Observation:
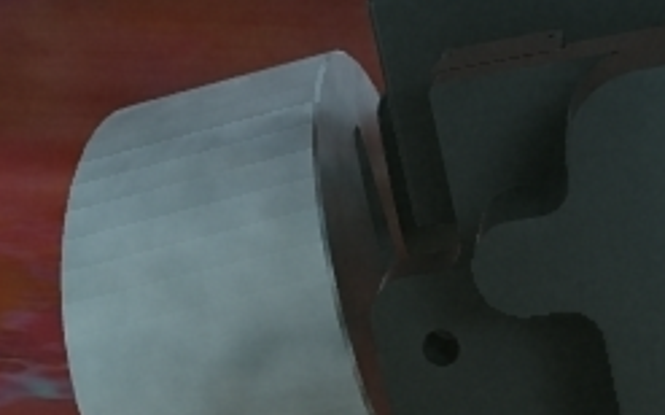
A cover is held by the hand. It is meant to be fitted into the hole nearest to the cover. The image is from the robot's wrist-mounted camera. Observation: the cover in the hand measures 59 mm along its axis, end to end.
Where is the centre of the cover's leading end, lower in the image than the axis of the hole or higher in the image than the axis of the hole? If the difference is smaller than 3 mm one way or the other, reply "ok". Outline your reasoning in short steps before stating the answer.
Leading end at (395, 205), hole at (387, 249)
Gap along the axis ≈ 2.8 mm
Pushed straight in, it lands at (378, 209)
Its miss has a component of 40.5 px toward the top of the picture
Scale that way ≈ 6.78 px/mm
Offset = 40.5 / 6.78 = 6.0 mm
So: Higher

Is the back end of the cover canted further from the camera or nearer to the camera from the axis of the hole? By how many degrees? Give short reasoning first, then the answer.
If it were straight, the cover would be seen about 77° from end-on
It's seen about 86° from end-on
Its back end leans 86 - 77 = 9° further from the camera, so its leading end points nearer to the camera
So: 9° further

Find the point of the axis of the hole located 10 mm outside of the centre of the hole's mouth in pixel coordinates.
(449, 233)
